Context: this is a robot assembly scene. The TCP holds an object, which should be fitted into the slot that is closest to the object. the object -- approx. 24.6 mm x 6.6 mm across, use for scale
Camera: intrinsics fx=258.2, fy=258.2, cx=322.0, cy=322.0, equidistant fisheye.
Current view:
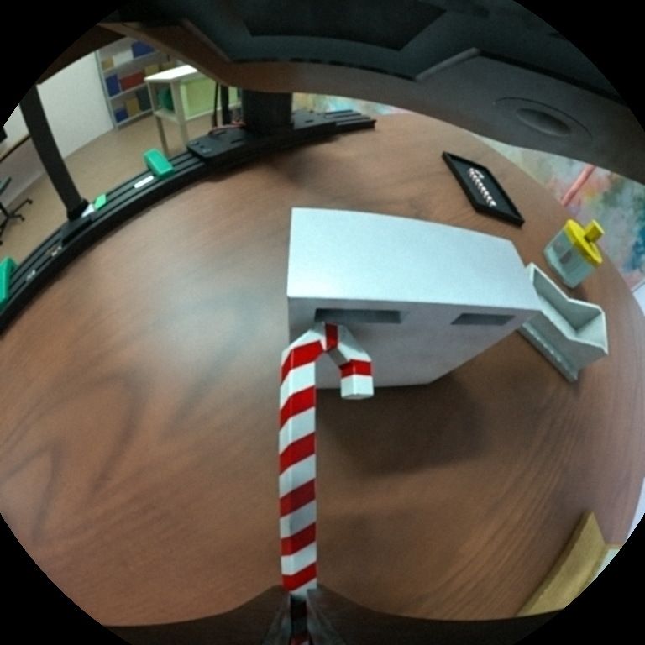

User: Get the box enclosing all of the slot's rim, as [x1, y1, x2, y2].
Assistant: [313, 307, 411, 323]
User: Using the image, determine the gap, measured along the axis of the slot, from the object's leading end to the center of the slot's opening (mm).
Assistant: 0.9
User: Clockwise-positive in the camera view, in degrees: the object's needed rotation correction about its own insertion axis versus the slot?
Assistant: -24°
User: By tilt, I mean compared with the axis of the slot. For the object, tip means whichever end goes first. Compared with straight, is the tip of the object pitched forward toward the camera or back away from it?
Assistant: The tip is pitched forward toward the camera.
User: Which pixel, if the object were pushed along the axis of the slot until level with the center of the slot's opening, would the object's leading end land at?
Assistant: (328, 324)
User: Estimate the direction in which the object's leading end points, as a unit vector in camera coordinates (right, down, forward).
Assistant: [-0.01, -0.91, 0.42]
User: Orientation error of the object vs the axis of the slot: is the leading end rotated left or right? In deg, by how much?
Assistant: 2 degrees right
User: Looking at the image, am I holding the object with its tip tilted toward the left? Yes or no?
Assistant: No
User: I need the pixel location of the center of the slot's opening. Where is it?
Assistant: (362, 316)
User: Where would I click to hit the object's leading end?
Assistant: (328, 327)
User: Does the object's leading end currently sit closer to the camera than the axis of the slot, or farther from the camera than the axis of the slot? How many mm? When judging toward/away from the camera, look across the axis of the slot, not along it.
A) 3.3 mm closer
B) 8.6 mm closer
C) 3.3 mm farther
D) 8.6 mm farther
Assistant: C
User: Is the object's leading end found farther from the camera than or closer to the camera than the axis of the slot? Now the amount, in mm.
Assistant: 3.3 mm farther
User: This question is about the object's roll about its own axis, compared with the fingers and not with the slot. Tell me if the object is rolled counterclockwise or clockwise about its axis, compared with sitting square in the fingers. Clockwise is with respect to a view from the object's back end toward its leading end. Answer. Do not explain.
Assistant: clockwise
